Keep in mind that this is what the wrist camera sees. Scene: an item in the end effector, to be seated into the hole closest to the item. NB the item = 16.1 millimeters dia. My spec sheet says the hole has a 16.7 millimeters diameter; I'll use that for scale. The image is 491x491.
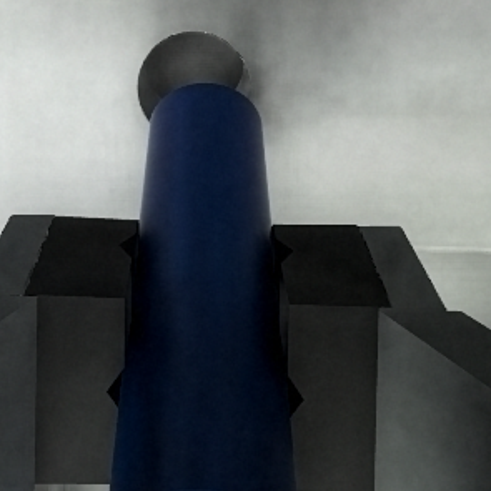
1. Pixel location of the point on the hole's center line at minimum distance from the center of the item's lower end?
[193, 98]
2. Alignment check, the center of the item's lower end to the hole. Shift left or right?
Left
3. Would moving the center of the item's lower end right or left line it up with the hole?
Left
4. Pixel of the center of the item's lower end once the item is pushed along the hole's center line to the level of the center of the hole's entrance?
[205, 114]
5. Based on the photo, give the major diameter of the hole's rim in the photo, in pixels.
112 px
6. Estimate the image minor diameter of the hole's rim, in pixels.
109 px
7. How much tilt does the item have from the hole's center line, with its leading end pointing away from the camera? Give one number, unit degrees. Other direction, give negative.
-21
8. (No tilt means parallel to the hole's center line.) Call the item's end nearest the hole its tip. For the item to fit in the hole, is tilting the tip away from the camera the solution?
Yes
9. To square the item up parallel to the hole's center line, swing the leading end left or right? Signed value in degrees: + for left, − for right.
1
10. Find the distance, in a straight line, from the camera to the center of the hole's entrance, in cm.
11.4 cm
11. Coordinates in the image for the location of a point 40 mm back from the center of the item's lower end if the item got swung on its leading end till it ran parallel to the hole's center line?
[211, 299]
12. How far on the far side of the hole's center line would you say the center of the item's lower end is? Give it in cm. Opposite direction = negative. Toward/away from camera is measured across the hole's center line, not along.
0.4
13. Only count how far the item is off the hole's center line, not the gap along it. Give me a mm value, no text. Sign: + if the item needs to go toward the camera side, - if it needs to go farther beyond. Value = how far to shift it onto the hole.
4
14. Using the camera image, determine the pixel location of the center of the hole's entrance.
[193, 87]
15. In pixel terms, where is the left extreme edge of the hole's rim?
[137, 87]
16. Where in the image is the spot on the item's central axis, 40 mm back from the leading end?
[203, 434]
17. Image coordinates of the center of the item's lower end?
[205, 126]
